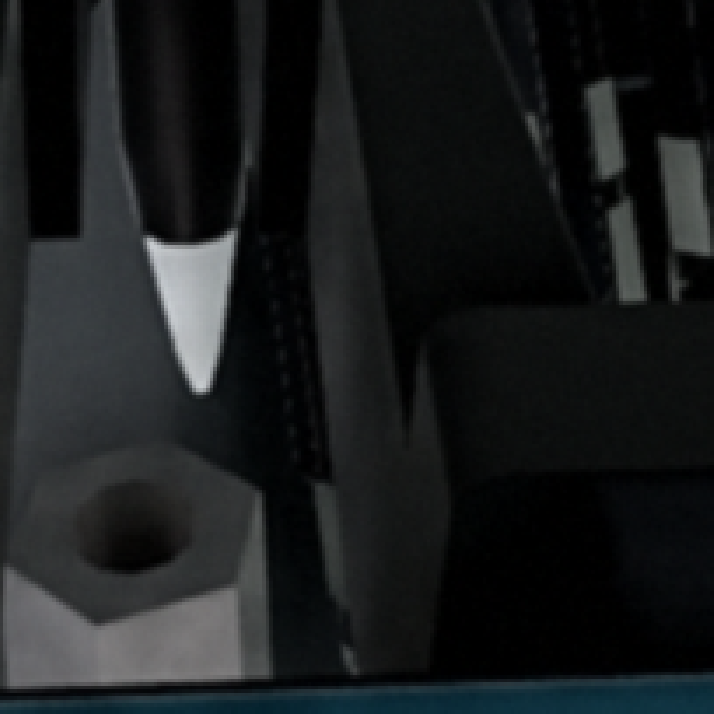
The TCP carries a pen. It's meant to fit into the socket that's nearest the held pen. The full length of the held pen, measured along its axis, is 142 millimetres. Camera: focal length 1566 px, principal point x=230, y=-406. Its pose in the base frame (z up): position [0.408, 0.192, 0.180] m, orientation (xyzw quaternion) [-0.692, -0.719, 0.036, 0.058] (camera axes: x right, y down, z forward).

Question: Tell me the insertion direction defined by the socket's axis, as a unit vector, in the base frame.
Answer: [0.97, 0.09, -0.24]
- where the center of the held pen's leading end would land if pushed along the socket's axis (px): x=211, y=577
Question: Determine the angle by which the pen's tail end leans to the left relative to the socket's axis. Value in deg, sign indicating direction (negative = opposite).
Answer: +1
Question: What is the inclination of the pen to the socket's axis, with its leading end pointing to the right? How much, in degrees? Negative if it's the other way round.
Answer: +1
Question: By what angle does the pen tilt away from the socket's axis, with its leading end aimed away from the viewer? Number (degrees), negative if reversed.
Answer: 0
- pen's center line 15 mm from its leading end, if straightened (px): x=191, y=217
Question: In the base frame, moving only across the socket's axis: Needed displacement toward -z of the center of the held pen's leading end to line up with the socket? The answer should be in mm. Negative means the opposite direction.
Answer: +6.8
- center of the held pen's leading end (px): x=201, y=387
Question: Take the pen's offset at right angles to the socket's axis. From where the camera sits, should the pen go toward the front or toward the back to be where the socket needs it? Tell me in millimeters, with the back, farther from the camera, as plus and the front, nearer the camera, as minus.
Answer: +7.2 mm
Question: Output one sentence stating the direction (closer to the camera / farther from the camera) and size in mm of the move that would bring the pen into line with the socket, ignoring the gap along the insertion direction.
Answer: Move it 7.2 mm farther from the camera.
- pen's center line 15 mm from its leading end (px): x=190, y=218
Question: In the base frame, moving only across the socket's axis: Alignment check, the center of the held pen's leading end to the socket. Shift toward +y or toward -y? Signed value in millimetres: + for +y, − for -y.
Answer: -6.8
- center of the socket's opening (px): x=134, y=525
